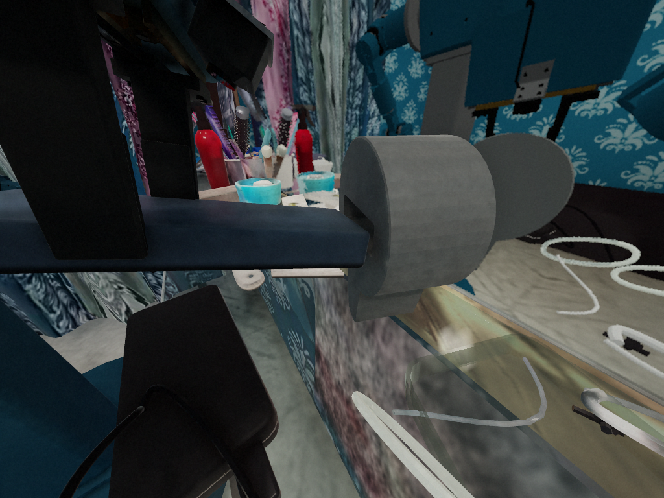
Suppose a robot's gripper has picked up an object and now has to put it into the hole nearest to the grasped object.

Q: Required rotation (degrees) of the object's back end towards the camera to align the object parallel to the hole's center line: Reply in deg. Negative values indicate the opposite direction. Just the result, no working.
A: -7

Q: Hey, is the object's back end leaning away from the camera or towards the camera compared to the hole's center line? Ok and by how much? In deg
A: 7° towards

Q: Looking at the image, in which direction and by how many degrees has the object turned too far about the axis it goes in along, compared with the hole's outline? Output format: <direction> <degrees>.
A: counterclockwise 7

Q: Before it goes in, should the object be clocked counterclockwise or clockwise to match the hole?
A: clockwise

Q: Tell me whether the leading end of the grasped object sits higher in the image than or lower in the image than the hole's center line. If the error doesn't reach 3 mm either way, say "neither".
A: Lower

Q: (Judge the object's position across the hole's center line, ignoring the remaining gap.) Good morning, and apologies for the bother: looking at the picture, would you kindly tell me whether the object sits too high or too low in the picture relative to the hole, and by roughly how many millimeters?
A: Too low, by 8 mm

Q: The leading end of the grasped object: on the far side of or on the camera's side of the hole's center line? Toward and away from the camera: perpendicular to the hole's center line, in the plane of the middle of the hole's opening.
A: Camera's side

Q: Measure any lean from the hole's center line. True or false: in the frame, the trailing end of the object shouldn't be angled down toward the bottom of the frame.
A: False

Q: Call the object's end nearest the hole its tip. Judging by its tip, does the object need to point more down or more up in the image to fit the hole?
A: up

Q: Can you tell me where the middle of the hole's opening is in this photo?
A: (355, 221)

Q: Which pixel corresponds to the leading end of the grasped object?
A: (349, 233)

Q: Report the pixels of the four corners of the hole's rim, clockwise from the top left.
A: (344, 194), (374, 225), (371, 258), (343, 218)

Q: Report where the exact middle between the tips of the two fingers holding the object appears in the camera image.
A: (152, 228)

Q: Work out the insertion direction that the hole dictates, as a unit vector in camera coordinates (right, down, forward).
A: [0.98, -0.11, 0.17]

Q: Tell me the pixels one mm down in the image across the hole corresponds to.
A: 1.4

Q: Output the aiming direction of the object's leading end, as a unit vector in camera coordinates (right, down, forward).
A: [0.96, 0.01, 0.29]

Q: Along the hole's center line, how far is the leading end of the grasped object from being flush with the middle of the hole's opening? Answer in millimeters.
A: 7 mm

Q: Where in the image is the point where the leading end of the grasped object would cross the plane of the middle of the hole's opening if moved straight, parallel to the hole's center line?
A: (360, 232)
